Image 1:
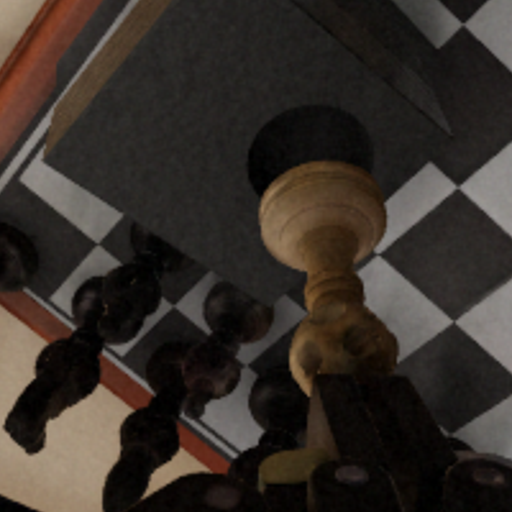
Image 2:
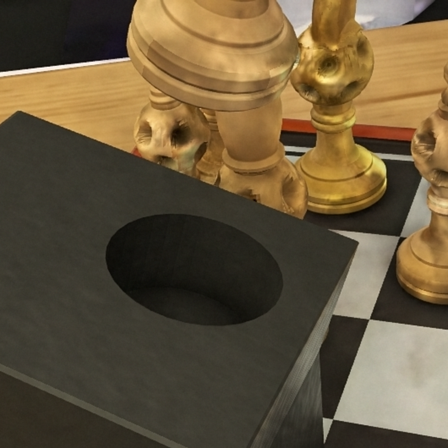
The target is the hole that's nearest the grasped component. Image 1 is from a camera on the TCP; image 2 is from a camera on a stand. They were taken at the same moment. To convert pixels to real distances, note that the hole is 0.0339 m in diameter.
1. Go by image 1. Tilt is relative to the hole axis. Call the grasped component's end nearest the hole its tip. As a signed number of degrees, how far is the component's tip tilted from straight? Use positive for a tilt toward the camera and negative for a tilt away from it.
+9°

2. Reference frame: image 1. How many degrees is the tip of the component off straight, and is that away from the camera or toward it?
9°, toward the camera

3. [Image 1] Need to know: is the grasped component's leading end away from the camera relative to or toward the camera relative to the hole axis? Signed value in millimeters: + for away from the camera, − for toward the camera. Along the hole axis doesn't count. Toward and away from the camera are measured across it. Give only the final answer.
-10

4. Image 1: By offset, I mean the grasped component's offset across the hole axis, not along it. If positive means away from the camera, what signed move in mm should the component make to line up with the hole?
+10 mm

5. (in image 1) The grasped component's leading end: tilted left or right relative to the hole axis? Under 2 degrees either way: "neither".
Right

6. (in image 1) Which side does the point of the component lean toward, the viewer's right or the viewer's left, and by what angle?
The viewer's right, 3°

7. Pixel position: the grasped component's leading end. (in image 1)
[321, 206]

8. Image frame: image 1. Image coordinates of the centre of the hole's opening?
[310, 163]

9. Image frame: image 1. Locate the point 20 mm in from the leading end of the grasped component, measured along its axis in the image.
[330, 270]

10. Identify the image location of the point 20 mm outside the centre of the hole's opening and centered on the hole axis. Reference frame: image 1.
[319, 204]

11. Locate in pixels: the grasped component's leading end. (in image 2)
[206, 61]

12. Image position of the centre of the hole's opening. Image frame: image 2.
[195, 266]

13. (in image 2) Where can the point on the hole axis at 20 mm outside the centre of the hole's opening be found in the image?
[217, 175]

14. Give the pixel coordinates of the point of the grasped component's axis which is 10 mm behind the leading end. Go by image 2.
[221, 10]

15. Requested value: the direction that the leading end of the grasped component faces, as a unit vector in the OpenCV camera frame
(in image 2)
[-0.20, 0.63, 0.75]

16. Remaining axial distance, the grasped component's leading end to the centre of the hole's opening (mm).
36 mm

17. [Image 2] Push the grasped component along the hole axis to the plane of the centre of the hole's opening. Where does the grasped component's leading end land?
[169, 234]

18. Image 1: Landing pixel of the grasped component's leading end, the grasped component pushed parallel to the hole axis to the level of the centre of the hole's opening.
[304, 129]
